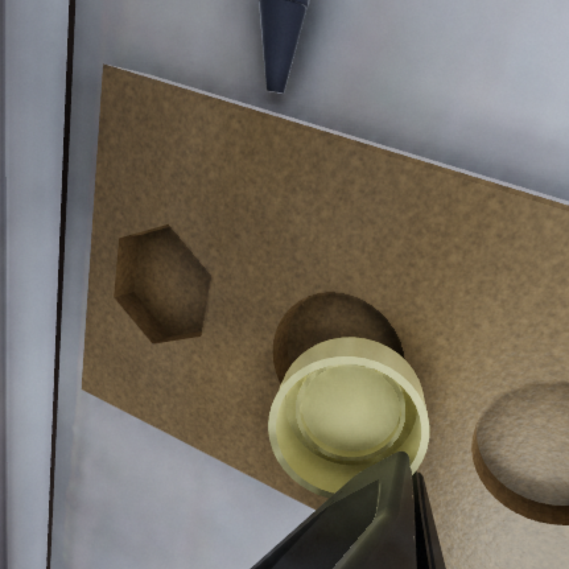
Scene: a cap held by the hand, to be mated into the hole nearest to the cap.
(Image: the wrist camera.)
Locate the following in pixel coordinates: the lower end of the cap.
(350, 404)

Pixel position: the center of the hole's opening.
(335, 362)

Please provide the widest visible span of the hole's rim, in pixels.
142 px

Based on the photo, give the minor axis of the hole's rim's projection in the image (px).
124 px

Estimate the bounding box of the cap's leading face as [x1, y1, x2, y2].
[280, 335, 423, 467]

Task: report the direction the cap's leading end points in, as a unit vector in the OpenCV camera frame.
[0.10, -0.34, 0.94]

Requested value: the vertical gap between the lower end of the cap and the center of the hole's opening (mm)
9 mm

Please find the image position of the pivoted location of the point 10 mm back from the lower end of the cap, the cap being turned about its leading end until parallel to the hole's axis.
(333, 423)

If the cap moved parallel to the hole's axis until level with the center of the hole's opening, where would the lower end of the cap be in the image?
(364, 389)

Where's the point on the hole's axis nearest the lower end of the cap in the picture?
(320, 375)

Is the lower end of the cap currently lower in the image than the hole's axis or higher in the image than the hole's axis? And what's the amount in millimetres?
lower, 6 mm

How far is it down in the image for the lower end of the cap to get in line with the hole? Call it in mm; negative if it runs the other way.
-6

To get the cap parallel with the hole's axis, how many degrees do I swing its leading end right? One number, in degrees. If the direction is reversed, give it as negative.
+17

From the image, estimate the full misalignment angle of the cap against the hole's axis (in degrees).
17 degrees
